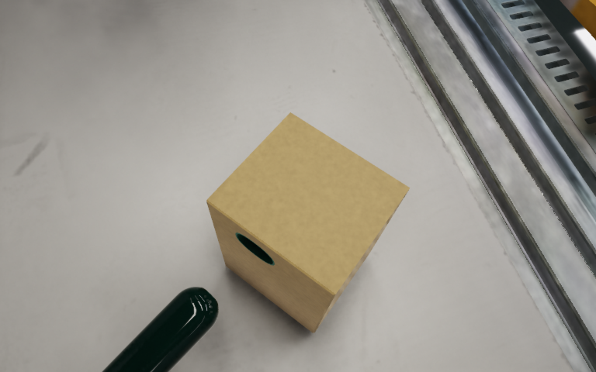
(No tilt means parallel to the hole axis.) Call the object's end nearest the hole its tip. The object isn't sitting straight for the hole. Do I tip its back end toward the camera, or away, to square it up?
Toward
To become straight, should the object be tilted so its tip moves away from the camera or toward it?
It should be tilted so its tip moves away from the camera.
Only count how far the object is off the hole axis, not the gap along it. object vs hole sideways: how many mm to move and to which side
1.4 mm, right
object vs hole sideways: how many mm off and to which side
1.4 mm, left
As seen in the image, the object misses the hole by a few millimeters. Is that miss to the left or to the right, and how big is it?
To the left, 1.4 mm
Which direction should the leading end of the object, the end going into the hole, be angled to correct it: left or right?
left
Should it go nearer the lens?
No
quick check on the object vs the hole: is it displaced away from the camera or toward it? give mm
toward the camera, 2.7 mm
